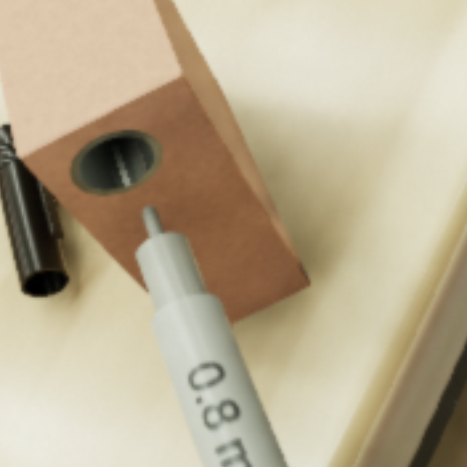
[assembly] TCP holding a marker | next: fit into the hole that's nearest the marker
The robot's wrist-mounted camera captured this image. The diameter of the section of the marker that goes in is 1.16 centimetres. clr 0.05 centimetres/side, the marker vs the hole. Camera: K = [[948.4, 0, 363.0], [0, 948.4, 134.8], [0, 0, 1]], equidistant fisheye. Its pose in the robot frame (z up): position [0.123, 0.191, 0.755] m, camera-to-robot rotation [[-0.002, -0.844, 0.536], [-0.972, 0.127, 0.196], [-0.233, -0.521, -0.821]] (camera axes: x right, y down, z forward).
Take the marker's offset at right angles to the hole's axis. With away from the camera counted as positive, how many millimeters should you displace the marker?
-9.4 mm
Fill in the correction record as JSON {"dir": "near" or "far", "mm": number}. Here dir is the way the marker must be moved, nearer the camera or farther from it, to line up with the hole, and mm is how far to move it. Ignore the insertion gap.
{"dir": "near", "mm": 9.4}
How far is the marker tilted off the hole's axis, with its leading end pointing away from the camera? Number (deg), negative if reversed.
-4
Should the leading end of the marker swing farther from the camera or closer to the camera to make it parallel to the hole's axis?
farther
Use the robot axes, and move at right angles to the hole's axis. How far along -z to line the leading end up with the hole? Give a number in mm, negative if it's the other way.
-9.7
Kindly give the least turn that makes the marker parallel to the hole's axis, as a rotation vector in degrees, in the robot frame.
[-2, 4, 1]
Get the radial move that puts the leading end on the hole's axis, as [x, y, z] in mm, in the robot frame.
[0.0, 0.1, 9.7]
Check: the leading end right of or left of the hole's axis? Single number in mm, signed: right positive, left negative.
2.5
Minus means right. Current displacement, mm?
-2.5 mm
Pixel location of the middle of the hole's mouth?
(116, 163)
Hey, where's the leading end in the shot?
(147, 207)
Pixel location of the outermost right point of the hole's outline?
(153, 151)
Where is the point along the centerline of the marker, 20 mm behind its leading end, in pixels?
(184, 309)
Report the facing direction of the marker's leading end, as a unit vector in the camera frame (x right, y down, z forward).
[-0.40, -0.76, 0.51]
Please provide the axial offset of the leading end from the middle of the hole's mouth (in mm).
3.2
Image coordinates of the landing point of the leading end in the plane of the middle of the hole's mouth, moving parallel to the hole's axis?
(142, 192)
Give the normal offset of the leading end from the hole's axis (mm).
9.7
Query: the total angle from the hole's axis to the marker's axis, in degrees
4
